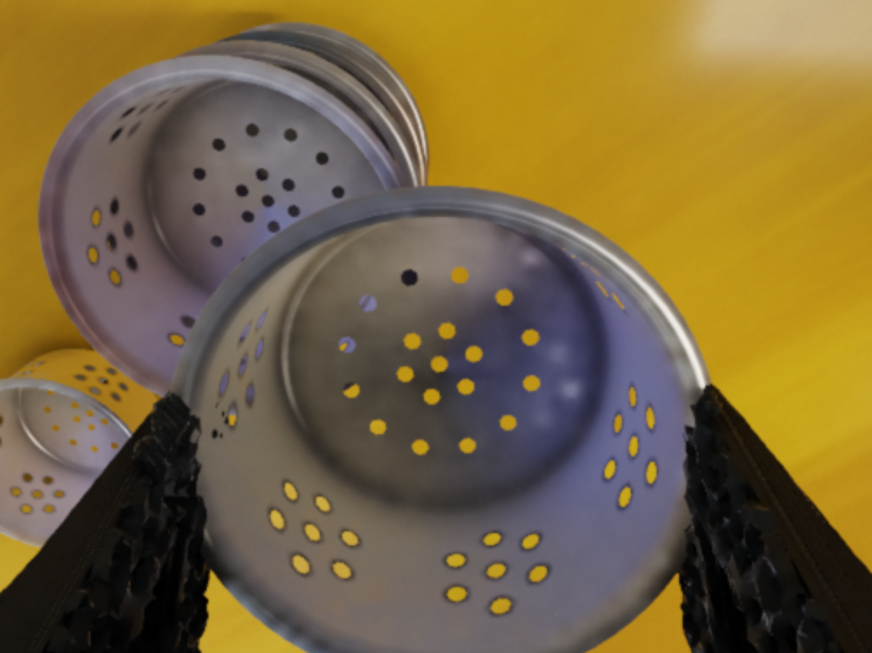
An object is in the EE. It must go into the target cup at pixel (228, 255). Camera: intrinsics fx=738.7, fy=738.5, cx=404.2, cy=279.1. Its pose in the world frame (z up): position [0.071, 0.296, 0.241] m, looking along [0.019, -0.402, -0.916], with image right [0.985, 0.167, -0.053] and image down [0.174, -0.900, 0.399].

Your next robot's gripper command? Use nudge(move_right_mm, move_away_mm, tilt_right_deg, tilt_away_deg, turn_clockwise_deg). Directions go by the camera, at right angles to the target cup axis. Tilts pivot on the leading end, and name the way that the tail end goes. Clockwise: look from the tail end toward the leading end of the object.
nudge(-43.6, -0.7, 3, 8, 0)
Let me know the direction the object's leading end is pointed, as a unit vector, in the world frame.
[0.03, -0.14, -0.99]
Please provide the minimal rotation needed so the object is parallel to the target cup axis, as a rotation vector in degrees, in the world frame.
[8, 1, 0]
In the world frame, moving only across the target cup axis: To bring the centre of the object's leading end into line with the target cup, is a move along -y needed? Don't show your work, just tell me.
no
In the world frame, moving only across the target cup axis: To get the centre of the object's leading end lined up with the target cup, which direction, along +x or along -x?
-x
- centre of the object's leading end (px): (439, 363)
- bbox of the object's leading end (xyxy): [278, 201, 605, 507]
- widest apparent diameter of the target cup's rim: 361 px
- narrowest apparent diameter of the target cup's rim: 315 px
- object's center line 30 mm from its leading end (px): (437, 441)
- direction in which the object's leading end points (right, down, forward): [0.05, -0.26, 0.96]
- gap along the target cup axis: 14 mm
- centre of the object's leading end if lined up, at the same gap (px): (207, 284)
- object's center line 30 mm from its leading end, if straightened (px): (437, 467)
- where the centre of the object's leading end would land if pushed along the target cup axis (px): (440, 328)
